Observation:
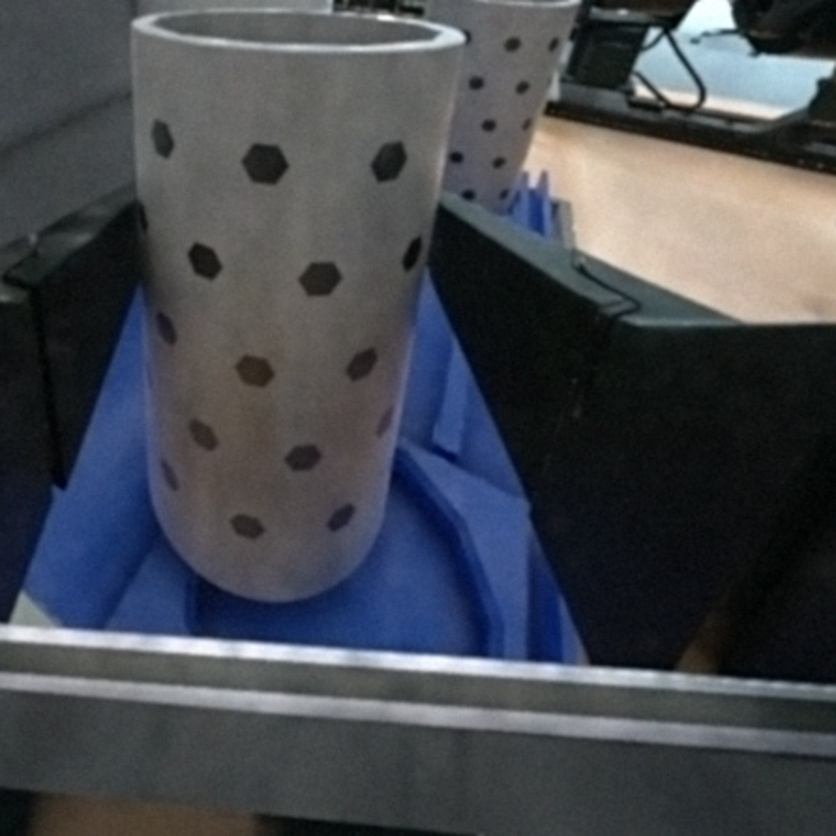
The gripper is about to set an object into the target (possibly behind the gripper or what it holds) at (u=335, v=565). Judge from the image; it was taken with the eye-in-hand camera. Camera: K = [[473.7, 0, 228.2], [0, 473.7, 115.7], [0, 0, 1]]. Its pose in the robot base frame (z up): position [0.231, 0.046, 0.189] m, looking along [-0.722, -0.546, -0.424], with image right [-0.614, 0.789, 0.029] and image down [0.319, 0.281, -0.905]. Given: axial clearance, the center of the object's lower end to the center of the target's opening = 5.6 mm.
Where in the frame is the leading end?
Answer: [264, 455]

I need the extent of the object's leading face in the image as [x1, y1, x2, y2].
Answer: [148, 364, 383, 601]

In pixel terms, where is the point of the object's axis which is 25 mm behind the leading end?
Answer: [269, 377]

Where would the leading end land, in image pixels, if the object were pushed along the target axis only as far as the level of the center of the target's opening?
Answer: [263, 468]

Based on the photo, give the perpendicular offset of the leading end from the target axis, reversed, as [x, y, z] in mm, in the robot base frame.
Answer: [6.2, 23.5, 0.0]

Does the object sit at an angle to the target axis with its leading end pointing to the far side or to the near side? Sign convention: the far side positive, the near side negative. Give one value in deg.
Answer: -7.0

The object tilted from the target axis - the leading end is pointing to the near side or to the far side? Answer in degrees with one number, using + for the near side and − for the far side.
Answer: 7.0

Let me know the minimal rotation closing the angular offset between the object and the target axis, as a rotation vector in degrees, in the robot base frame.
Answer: [-5, 6, 0]

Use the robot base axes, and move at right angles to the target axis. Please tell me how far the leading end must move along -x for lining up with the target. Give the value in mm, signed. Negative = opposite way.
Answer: -6

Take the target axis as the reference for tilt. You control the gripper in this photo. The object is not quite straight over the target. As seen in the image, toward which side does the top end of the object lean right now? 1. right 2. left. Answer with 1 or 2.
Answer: 2

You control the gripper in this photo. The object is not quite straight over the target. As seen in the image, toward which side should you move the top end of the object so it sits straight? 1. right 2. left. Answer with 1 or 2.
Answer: 1

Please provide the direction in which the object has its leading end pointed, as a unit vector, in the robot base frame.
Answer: [0.10, 0.09, -0.99]

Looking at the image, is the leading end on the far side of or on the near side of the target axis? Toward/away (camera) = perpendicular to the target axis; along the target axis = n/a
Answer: far side

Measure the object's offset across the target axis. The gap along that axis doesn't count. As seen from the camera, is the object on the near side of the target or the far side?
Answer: far

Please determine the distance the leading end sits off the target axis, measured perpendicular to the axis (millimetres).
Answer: 24
